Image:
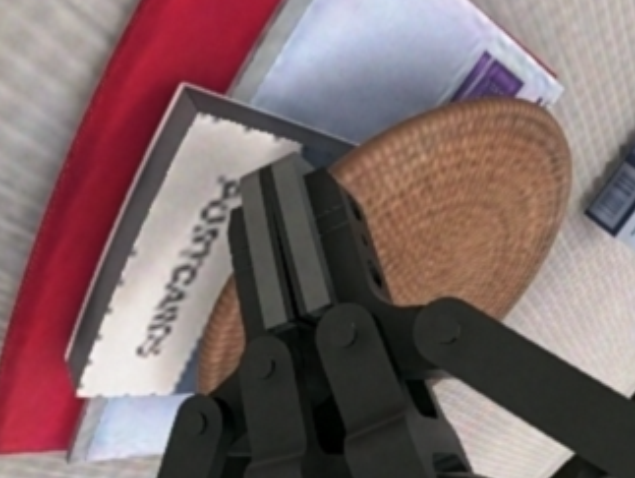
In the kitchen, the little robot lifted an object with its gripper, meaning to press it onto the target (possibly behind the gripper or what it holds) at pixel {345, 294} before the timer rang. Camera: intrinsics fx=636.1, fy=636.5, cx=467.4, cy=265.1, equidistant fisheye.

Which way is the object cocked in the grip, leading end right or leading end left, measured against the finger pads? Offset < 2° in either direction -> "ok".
Left
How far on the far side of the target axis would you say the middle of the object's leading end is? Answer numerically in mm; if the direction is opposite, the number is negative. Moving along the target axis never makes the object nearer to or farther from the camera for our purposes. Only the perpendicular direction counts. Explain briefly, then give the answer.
Leading end at (404, 292), target at (345, 294)
Gap along the axis ≈ 9.9 mm
Pushed straight on, it lands at (388, 275)
Its miss has a component of 13.6 px away from the camera
Scale that way ≈ 1.55 px/mm
Offset = 13.6 / 1.55 = 8.8 mm
So: +8.8
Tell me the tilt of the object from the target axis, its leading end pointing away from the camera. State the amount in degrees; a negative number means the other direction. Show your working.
Leading end at (404, 292)
10 mm back along its center line: (422, 311)
If it were straight, that would be at (421, 311)
The difference has a component of 0.8 px away from the camera
At about 1.37 px/mm, that's 0.8 / 1.37 = 0.6 mm
Its rear end leans asin(0.6 / 10) = 3° that way, so its leading end points towards the camera
So: -3
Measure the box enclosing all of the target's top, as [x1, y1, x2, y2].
[74, 108, 536, 399]
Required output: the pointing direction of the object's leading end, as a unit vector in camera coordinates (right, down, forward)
[-0.65, -0.63, 0.42]
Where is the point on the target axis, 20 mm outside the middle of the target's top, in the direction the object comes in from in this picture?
(377, 333)
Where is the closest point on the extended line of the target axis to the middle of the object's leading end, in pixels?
(361, 313)
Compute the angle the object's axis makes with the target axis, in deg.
3
